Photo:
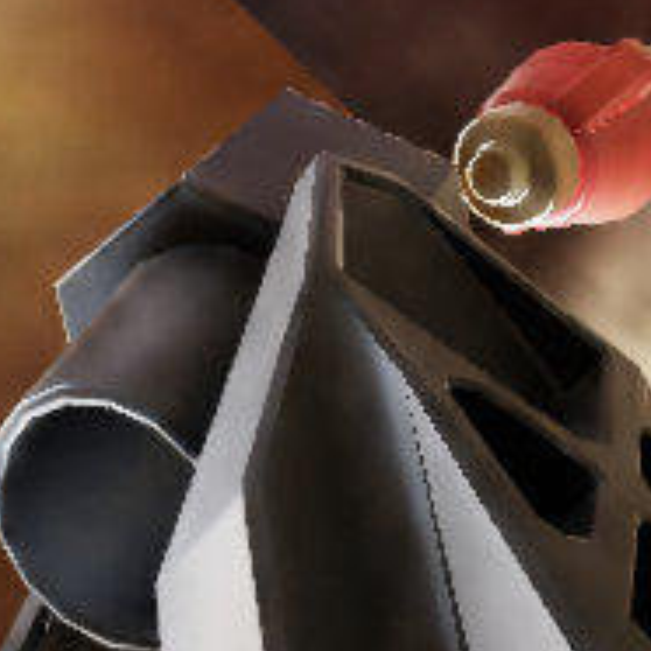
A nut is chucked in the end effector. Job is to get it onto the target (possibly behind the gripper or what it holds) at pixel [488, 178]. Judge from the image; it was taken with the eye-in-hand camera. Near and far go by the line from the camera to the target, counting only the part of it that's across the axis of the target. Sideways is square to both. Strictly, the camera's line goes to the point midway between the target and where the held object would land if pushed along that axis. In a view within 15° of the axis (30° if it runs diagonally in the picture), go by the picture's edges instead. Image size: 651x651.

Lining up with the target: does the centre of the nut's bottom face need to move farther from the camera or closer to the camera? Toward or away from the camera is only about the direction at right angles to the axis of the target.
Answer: farther

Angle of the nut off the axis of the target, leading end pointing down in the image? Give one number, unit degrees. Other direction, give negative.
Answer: -13

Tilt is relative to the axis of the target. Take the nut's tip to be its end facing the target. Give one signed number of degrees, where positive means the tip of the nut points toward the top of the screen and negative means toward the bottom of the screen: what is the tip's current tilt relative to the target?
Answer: 13

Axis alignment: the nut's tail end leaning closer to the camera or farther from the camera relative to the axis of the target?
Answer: closer

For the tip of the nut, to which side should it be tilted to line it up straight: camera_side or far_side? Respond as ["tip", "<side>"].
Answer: ["tip", "camera_side"]

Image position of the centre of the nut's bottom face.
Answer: (328, 259)

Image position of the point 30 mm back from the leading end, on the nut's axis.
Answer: (109, 524)

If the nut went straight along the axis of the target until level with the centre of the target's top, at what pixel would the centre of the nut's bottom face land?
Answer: (524, 160)

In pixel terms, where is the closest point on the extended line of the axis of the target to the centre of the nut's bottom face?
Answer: (287, 280)
